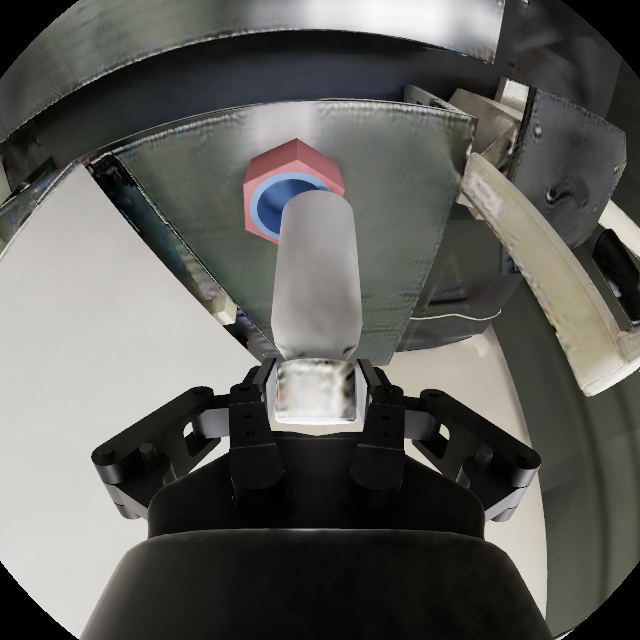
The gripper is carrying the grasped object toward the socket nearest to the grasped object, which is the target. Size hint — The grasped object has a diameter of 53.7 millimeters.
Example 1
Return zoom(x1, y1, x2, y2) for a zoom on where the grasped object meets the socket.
zoom(140, 100, 480, 440)
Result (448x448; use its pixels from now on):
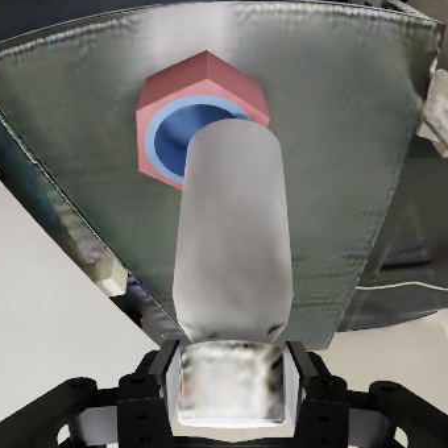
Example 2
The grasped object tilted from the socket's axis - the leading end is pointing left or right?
Right
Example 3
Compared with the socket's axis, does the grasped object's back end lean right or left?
Left
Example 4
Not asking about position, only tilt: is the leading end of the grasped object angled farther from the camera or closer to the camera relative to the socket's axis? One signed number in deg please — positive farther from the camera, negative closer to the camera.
-9.0
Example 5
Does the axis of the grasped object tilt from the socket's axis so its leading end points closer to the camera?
Yes
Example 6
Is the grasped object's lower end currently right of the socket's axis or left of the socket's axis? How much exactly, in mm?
19.4 mm right
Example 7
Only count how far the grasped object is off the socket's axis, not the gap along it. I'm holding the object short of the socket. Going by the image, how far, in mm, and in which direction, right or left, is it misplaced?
19.4 mm, right
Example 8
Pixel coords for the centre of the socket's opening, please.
(200, 144)
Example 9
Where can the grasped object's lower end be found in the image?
(234, 151)
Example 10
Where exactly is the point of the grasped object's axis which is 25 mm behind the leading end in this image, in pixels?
(233, 183)
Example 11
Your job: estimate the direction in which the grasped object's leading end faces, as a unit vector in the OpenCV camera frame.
[0.00, -0.91, 0.41]
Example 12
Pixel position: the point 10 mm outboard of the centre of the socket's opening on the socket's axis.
(200, 154)
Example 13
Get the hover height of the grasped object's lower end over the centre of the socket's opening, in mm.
8.5
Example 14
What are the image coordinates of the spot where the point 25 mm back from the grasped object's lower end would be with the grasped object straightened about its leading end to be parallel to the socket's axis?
(237, 177)
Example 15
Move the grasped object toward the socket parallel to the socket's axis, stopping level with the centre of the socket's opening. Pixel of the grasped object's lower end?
(233, 143)
